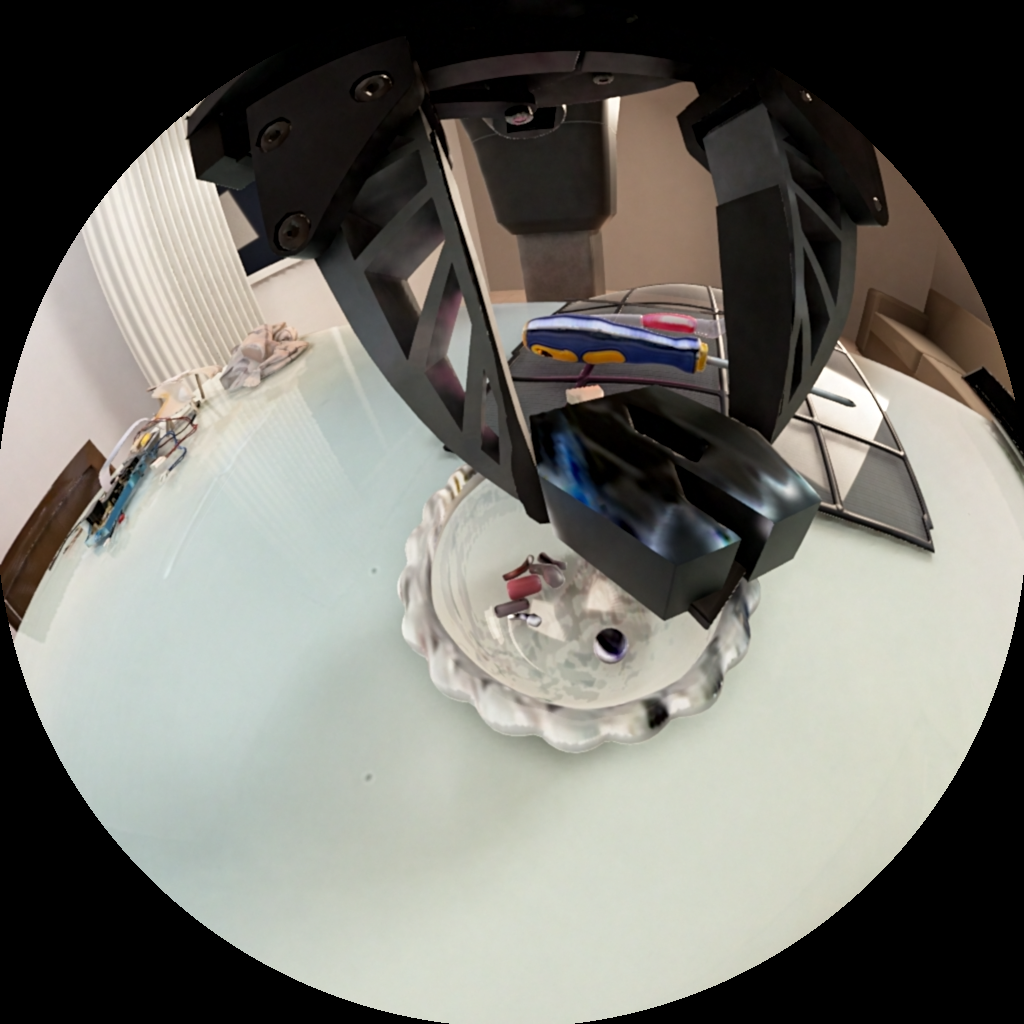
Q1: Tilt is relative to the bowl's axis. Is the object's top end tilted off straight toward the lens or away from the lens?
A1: Away from the lens, 2 degrees.

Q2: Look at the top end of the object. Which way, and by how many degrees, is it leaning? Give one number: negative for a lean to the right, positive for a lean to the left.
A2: +3°

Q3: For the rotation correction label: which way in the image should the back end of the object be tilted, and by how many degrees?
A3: Right, 3°

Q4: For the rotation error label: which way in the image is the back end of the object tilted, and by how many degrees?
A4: Left, 3°

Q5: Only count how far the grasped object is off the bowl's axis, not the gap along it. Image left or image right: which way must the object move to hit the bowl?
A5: Image left
